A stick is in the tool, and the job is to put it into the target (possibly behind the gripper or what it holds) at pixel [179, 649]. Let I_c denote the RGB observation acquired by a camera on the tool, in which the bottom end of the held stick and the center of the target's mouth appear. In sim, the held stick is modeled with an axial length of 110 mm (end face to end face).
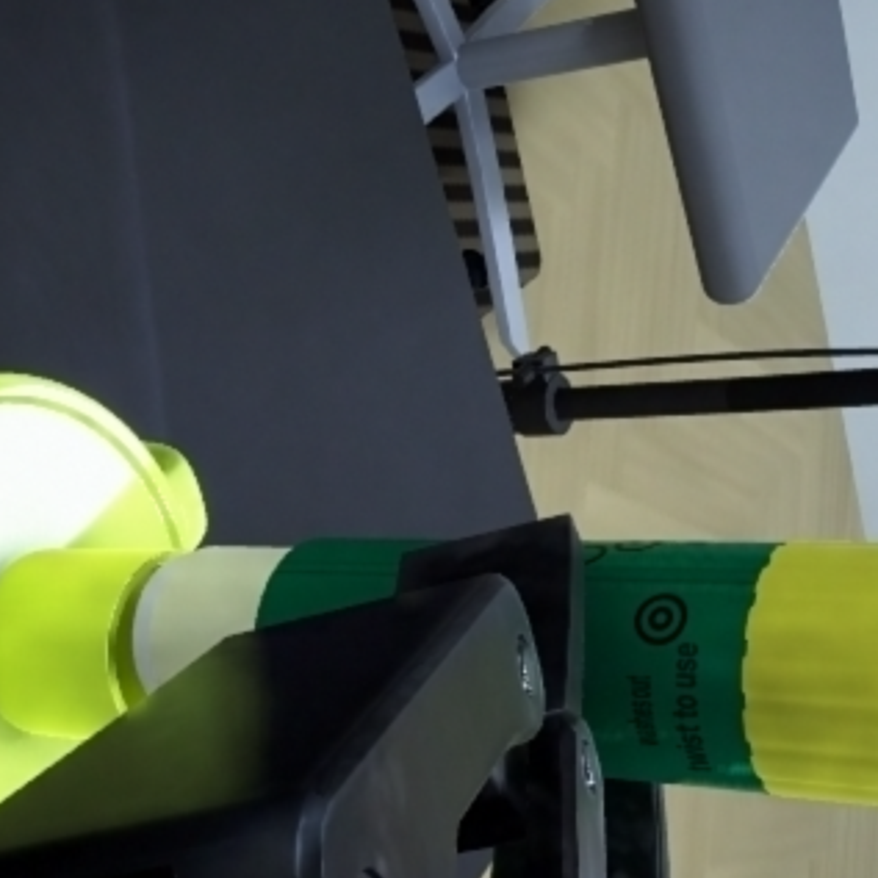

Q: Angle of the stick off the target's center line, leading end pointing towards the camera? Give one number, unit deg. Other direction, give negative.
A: 0

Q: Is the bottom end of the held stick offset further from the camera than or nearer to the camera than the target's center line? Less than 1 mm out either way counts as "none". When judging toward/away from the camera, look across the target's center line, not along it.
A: nearer

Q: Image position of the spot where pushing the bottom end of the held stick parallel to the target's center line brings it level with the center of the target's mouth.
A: (173, 635)

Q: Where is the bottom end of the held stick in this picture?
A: (187, 635)

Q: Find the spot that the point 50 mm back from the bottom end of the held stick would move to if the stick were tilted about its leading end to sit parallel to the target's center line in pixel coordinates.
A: (469, 649)

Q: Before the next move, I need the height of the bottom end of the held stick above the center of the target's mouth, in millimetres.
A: 2.9 mm

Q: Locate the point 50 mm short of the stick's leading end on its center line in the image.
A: (470, 651)

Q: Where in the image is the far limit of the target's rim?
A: (238, 652)

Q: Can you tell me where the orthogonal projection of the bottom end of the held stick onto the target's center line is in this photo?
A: (193, 650)
